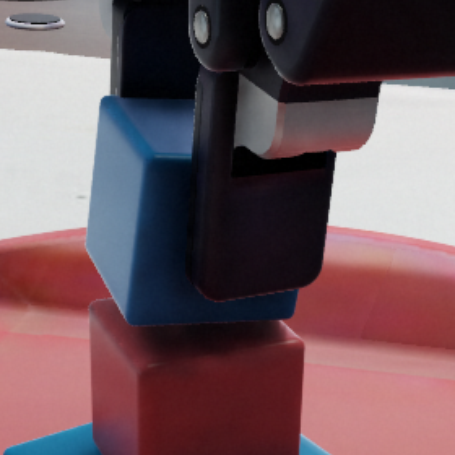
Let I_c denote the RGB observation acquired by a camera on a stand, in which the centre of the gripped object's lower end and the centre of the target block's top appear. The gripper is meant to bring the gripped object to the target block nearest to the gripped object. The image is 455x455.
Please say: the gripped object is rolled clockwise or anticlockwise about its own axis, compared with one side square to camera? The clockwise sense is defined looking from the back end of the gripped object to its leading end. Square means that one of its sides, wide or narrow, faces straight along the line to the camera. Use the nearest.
anticlockwise
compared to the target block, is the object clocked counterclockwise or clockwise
clockwise
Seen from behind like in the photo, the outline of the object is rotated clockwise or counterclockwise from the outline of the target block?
clockwise
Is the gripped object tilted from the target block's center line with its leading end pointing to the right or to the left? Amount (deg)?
left, 6.9°
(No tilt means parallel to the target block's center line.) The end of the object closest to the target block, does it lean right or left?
It leans left.
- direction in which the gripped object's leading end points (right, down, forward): [-0.21, 0.88, 0.42]
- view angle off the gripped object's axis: 63.8°
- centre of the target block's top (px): (195, 318)
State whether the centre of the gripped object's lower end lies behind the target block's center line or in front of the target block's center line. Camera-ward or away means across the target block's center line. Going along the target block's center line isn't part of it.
behind
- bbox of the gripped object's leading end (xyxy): [82, 248, 295, 330]
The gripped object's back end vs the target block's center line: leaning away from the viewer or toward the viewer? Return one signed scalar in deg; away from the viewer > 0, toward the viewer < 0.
-3.2
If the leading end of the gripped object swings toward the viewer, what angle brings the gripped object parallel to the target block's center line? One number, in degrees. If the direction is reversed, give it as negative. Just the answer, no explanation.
3.2
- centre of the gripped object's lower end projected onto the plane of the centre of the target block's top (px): (186, 309)
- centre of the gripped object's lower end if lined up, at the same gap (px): (195, 294)
